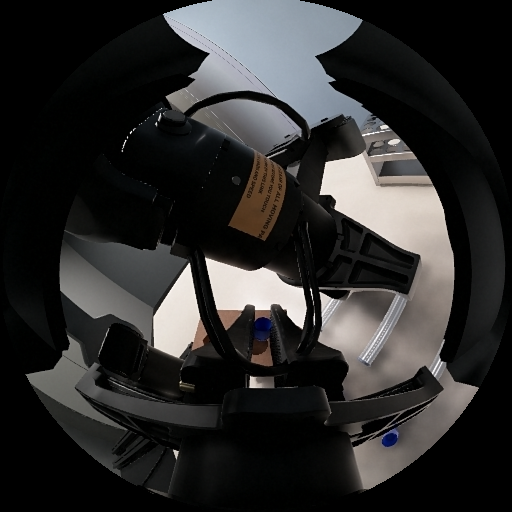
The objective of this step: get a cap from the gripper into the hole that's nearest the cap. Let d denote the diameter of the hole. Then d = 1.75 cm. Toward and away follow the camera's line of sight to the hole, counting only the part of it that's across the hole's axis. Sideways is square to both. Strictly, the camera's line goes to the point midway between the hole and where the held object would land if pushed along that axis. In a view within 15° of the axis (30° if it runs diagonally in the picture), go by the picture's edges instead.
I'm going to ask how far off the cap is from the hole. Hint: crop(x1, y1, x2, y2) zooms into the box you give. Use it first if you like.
crop(220, 300, 320, 400)
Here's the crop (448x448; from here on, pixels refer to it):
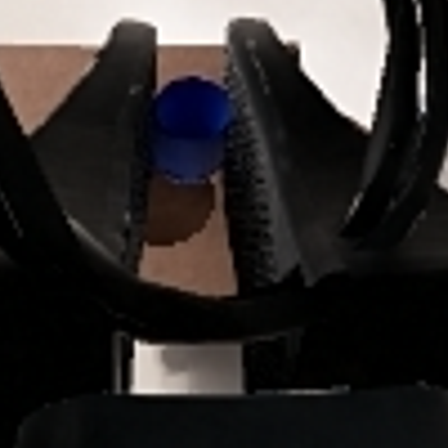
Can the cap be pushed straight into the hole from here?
Not yet. Tilt the cap's tail end 15° to the left, pivoting on its leading end. Move the cap 7.1 mm to the left. Then push it straight in.
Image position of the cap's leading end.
(188, 157)
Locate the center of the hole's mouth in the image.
(165, 198)
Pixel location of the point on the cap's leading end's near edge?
(205, 183)
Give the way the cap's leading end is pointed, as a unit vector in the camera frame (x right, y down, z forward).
[-0.02, 0.78, 0.62]
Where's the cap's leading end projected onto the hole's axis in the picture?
(149, 178)
